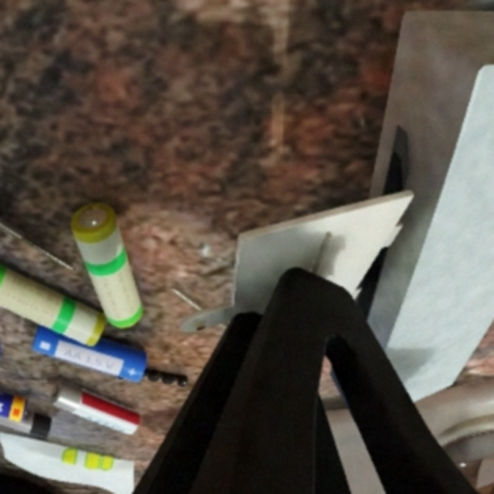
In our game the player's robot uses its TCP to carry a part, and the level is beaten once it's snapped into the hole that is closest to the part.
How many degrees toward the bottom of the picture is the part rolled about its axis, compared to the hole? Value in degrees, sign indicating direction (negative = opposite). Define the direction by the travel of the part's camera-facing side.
14

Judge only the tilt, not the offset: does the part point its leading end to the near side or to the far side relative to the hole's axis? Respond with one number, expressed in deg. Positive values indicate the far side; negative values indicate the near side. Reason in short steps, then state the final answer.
Leading end at (374, 267)
30 mm back along its center line: (246, 307)
If it were straight, that would be at (245, 306)
The difference has a component of 0.5 px to the near side
At about 0.86 px/mm, that's 0.5 / 0.86 = 0.6 mm
Its back end leans asin(0.6 / 30) = 1° that way, so its leading end points to the far side
Answer: 1
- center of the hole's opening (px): (374, 264)
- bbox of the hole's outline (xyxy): [352, 152, 402, 336]
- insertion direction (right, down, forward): [0.92, -0.27, 0.28]
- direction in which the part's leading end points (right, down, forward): [0.91, -0.28, 0.30]
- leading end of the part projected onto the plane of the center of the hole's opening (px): (380, 265)
